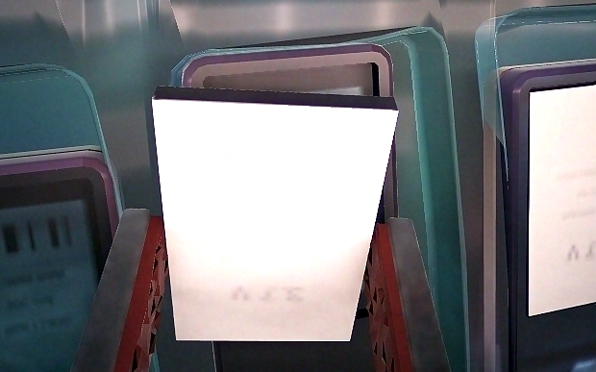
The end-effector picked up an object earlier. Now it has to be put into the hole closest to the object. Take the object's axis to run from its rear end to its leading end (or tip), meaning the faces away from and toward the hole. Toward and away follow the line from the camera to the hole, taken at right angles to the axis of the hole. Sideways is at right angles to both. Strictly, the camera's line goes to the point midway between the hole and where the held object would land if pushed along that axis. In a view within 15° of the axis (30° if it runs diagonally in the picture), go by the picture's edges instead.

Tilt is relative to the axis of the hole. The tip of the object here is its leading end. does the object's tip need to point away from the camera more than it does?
yes

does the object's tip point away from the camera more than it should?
no

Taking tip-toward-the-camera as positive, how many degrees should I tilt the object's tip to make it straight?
-18 degrees

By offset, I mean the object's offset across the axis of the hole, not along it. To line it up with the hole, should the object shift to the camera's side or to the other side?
the other side

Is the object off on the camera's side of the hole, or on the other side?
the camera's side

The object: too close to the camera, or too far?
Too close

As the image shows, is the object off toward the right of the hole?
No

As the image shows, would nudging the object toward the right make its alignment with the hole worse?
No

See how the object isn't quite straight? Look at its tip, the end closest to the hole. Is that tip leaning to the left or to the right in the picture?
Right

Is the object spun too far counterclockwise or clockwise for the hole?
Clockwise
